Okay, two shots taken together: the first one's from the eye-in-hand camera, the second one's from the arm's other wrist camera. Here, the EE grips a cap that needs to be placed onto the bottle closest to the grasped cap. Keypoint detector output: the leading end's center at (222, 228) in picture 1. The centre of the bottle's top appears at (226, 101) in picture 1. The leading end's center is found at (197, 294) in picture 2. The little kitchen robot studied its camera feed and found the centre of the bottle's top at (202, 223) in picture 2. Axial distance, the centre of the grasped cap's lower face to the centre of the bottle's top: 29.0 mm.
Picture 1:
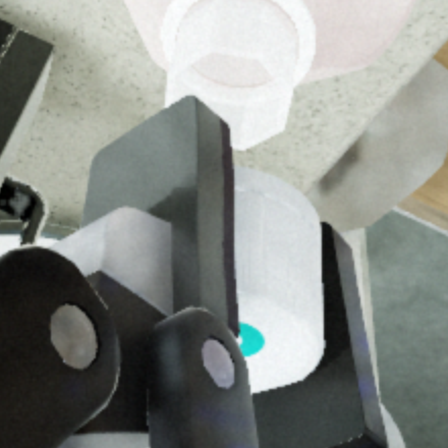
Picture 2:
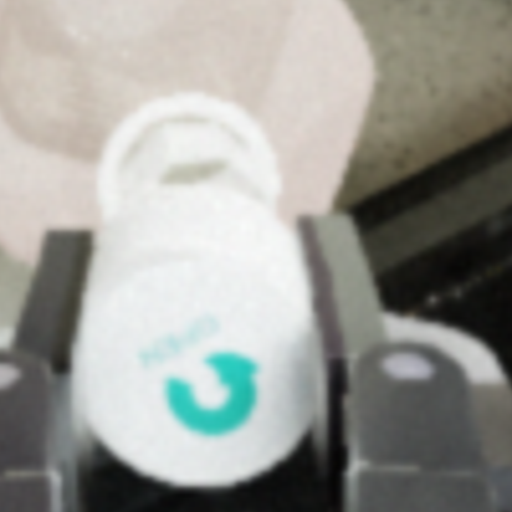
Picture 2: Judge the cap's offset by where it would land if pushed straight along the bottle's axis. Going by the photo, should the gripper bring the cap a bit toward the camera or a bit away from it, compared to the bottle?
A bit away from the camera, 1.7 mm.
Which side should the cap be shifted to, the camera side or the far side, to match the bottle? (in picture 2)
The far side, 1.7 mm.
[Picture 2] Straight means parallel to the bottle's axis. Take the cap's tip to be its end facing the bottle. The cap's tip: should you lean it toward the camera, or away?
toward
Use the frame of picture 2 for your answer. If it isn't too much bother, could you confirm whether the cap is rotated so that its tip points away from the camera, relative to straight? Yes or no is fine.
Yes
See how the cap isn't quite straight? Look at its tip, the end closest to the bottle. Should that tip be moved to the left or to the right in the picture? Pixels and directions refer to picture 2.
Left
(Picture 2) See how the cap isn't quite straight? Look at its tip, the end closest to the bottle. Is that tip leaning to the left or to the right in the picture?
Right
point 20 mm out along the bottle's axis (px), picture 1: (216, 173)
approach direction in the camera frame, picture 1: [0.13, -0.63, 0.77]
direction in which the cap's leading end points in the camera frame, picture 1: [0.10, -0.70, 0.71]
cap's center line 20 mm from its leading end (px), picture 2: (199, 359)
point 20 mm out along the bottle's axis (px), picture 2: (218, 272)
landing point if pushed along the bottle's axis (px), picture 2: (177, 220)
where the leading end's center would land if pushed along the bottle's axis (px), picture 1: (236, 116)
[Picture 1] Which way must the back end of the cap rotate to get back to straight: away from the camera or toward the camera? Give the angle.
Toward the camera, 5.2°
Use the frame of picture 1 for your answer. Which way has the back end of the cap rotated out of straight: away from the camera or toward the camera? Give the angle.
Away from the camera, 5.2°
